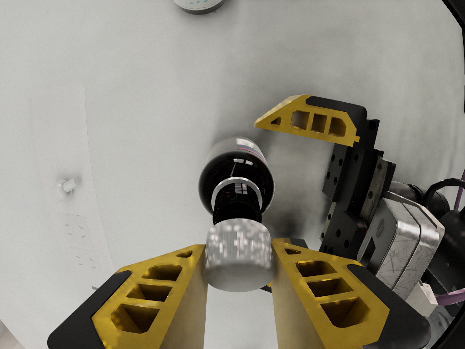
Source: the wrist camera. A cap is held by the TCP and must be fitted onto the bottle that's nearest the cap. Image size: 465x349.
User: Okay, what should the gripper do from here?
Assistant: Tilt the cap's rear end 18° toward the camera, pivoting on its leading end. Shift the cap 3 mm toward the camera. Then push it straight on.

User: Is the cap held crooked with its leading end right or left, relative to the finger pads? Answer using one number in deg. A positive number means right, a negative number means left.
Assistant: 0
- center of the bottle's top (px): [237, 219]
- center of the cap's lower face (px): [238, 239]
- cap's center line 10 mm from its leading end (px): [238, 258]
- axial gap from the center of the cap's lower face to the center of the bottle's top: 12 mm
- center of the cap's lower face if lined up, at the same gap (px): [237, 233]
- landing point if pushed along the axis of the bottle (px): [237, 224]
